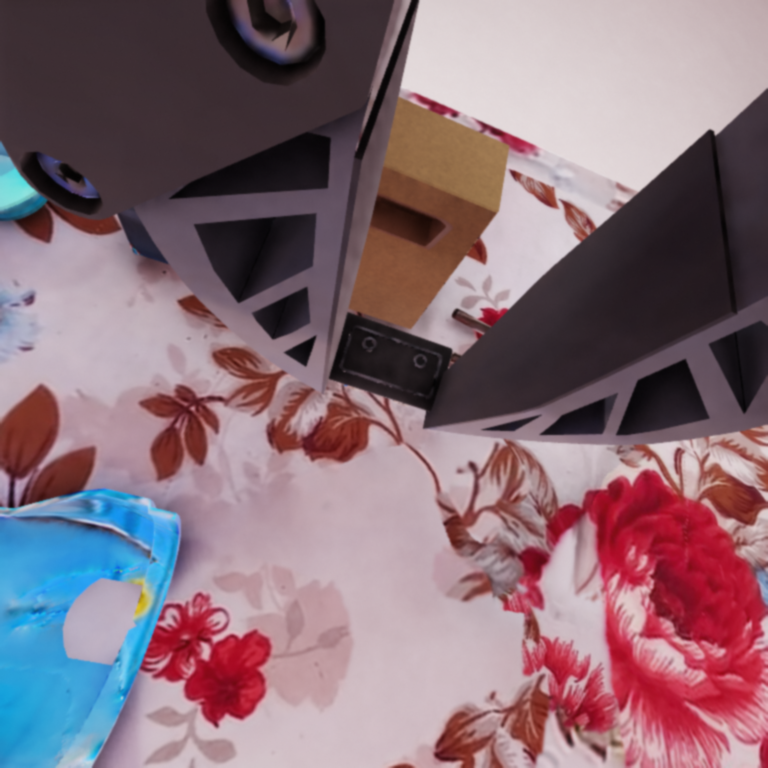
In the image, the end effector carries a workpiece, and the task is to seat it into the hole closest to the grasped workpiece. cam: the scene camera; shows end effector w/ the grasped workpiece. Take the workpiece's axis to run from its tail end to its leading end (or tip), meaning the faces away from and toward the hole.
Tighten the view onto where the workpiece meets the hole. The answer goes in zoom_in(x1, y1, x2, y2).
zoom_in(240, 140, 570, 470)
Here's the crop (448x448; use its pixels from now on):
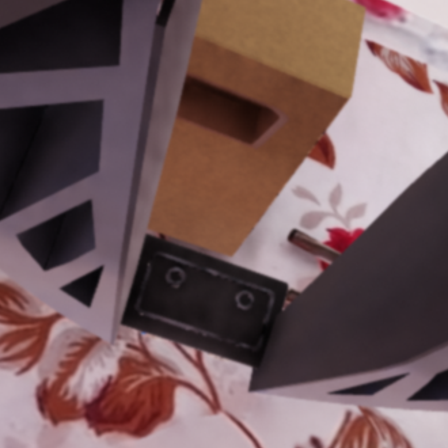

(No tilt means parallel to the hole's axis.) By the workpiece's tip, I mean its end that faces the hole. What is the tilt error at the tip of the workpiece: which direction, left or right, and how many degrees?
Right, 2°

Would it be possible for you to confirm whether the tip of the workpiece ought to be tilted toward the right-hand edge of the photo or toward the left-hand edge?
It ought to be tilted toward the left-hand edge.

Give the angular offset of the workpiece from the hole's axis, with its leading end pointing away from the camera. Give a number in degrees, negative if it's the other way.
-15

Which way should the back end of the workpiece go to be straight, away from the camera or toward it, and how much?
Toward the camera, 15 degrees.

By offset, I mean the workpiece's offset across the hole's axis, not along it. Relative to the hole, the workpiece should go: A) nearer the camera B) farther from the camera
B

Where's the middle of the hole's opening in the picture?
x=209, y=107

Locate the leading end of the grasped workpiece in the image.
x=212, y=263

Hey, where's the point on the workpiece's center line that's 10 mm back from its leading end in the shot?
x=195, y=318

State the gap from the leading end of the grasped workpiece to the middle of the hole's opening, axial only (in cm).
3.64

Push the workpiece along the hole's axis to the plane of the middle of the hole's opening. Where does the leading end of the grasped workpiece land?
x=250, y=105

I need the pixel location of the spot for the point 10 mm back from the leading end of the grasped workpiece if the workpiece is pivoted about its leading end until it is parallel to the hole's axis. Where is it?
x=199, y=314
